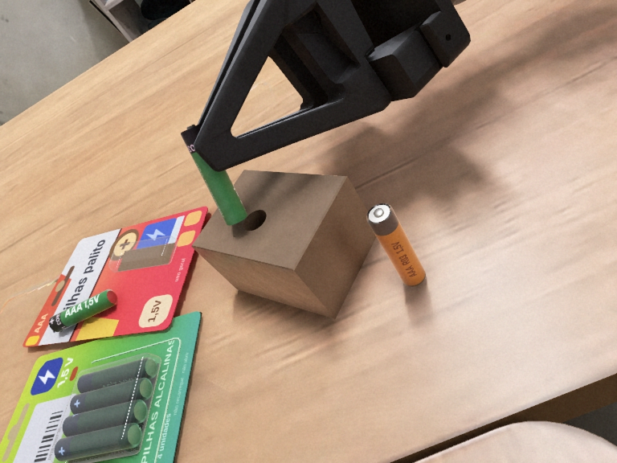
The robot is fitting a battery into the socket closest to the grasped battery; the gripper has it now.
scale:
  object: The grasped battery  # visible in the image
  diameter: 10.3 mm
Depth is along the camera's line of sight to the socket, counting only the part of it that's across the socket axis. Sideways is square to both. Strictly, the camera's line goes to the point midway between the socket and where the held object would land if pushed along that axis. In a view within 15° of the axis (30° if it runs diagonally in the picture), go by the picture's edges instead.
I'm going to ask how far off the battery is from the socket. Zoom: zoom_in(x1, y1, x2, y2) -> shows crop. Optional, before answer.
zoom_in(190, 140, 310, 260)
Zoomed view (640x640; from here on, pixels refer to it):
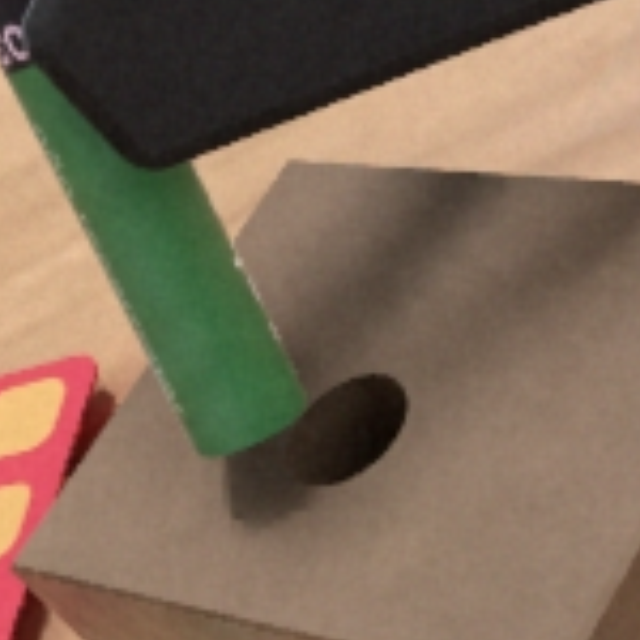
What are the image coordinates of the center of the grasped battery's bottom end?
(254, 430)
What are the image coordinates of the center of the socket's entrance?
(346, 429)
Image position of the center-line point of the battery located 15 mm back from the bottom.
(173, 267)
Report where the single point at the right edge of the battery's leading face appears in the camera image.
(310, 402)
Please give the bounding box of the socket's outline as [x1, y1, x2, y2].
[285, 374, 407, 487]
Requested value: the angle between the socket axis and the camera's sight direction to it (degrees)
53°
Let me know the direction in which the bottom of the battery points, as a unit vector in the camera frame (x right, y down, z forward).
[0.39, 0.87, 0.31]
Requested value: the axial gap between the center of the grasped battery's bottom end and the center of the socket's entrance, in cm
0.47 cm
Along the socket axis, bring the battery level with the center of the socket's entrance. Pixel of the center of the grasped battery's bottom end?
(284, 464)
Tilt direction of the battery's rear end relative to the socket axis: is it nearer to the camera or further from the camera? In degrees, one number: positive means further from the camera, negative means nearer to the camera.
+22
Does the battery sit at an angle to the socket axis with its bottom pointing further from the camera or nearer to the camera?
nearer
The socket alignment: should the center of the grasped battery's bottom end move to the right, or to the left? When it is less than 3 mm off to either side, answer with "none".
right
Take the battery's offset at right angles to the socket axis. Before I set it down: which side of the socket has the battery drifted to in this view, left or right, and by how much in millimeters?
Left, 5.8 millimeters
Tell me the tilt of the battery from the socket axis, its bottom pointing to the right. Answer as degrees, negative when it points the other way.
-14
